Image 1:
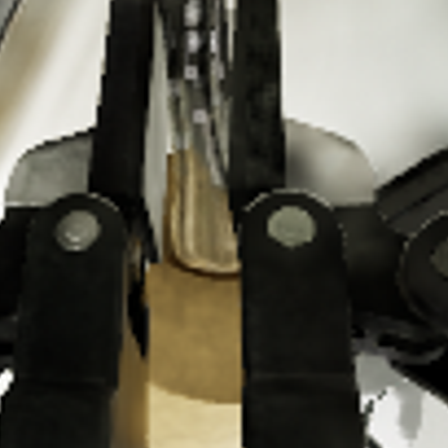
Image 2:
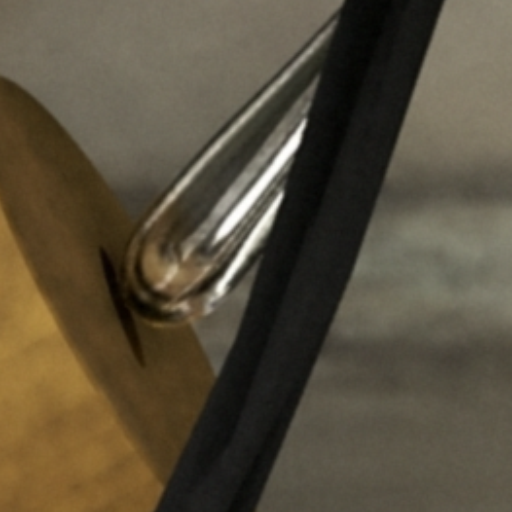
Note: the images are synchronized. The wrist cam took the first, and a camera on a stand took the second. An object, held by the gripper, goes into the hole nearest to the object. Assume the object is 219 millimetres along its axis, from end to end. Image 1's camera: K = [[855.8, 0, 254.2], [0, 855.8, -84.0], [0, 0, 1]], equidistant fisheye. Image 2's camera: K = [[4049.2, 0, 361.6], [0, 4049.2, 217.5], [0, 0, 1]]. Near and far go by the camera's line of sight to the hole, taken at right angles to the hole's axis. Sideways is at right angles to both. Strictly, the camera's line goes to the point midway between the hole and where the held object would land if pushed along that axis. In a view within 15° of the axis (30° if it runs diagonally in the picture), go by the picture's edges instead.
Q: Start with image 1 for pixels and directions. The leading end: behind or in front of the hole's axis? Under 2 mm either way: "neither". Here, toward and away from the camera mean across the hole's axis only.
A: neither
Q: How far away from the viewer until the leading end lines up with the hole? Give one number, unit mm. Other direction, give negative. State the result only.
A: +0.1
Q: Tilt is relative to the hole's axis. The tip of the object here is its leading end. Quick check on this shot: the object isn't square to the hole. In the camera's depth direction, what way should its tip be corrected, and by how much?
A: Toward the camera, 16.1°
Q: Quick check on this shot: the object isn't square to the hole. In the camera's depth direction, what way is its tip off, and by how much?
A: Away from the camera, 16.1°
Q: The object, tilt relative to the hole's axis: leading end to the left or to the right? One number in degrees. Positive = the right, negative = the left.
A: +13.8
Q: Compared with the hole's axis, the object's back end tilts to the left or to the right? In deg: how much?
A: left, 13.8°
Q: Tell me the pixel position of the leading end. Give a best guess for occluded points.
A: [224, 269]
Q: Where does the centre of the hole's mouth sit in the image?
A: [210, 266]
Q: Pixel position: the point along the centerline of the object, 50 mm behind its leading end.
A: [211, 167]
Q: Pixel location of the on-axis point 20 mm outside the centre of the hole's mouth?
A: [233, 222]
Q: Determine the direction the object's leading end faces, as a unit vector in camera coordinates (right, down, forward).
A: [0.02, 0.74, 0.67]
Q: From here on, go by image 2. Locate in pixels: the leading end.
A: [133, 312]
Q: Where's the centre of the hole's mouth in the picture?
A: [122, 306]
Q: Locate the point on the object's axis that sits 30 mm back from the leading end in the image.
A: [275, 145]
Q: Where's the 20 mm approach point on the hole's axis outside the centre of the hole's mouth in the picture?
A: [246, 237]
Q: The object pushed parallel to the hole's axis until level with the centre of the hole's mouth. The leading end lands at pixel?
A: [122, 318]
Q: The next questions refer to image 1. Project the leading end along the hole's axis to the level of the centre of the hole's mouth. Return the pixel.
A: [222, 273]
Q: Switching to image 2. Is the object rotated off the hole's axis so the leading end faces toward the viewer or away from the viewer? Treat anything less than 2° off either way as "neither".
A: toward
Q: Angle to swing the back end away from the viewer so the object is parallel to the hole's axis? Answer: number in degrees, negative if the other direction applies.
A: -5.9
